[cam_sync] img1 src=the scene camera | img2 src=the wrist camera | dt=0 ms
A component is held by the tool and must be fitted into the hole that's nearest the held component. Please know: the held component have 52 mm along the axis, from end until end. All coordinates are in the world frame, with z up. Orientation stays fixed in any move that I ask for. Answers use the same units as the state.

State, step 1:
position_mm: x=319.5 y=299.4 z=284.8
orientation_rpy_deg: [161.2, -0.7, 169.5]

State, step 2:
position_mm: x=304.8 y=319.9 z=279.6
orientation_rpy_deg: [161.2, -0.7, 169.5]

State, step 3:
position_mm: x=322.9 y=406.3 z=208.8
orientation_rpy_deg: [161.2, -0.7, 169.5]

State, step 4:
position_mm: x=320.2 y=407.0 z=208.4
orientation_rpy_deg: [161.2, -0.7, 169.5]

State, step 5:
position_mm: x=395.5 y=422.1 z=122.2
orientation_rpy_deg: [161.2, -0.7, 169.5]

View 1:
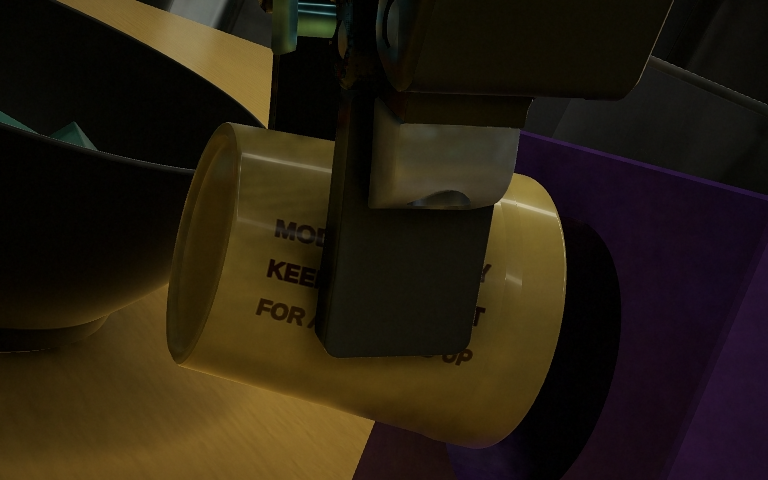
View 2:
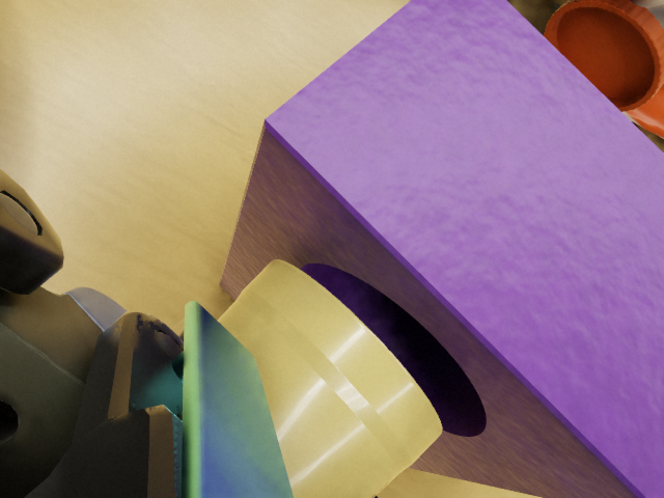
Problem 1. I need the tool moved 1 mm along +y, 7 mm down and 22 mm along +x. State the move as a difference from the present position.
x=22.0 y=1.0 z=-7.0
